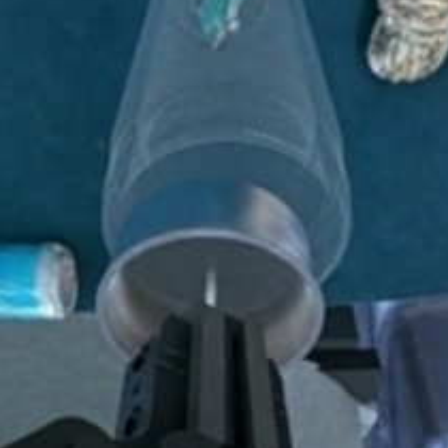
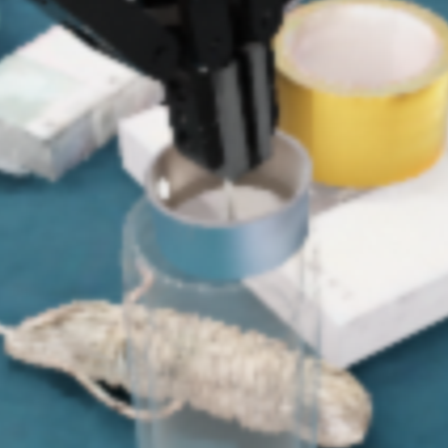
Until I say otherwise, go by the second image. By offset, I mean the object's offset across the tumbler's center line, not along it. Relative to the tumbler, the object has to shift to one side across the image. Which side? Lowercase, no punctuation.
left

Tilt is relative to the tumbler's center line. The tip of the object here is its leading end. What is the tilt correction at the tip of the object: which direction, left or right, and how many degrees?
Left, 3°

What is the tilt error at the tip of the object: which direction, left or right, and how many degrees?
Right, 3°

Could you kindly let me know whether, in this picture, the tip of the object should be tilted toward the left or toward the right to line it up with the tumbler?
The tip should be tilted toward the left.

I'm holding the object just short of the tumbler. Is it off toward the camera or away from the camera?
It's off toward the camera.

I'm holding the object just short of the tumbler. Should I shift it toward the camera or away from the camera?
I should shift it away from the camera.

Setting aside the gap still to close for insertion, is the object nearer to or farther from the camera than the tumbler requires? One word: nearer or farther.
nearer
